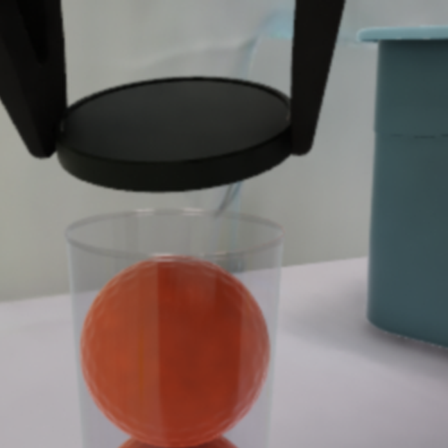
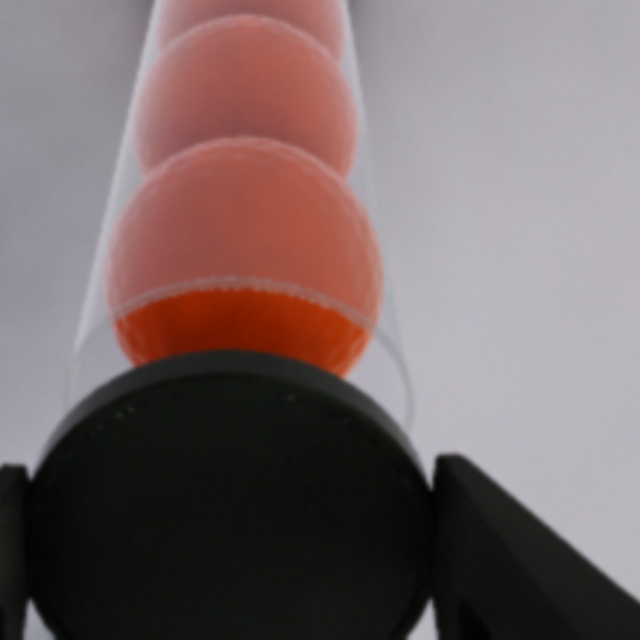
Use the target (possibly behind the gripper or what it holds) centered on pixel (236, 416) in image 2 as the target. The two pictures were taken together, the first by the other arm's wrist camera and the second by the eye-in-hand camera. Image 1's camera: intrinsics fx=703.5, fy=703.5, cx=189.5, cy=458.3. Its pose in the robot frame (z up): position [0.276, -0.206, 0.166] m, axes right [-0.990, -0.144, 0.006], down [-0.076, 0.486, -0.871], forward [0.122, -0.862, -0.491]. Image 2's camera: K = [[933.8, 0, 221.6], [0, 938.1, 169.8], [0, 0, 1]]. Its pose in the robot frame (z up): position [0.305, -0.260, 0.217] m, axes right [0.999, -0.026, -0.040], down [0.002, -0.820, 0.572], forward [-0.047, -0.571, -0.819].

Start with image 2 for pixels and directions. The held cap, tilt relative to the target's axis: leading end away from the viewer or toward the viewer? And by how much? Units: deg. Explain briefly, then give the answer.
If it were straight, the held cap would be seen about 56° from end-on
It's seen about 41° from end-on
Its rear end leans 56 - 41 = 15° toward the viewer, so its leading end points away from the viewer
Answer: away, 15°

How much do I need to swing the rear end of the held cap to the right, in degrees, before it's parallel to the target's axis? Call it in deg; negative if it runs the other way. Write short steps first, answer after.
Leading end at (229, 527)
10 mm back along its center line: (228, 593)
If it were straight, that would be at (226, 610)
The difference has a component of 1.4 px to the right
At about 9.36 px/mm, that's 1.4 / 9.36 = 0.1 mm
Its rear end leans asin(0.1 / 10) = 1° that way, so its leading end points to the left
Answer: -1
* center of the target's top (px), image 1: (175, 228)
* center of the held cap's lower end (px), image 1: (176, 141)
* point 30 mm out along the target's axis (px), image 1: (174, 63)
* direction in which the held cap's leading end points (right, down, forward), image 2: [0.02, -0.34, 0.94]
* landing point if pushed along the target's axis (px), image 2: (233, 414)
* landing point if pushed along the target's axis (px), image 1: (176, 228)

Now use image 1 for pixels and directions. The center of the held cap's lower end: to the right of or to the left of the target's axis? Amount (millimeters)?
right, 0.4 mm
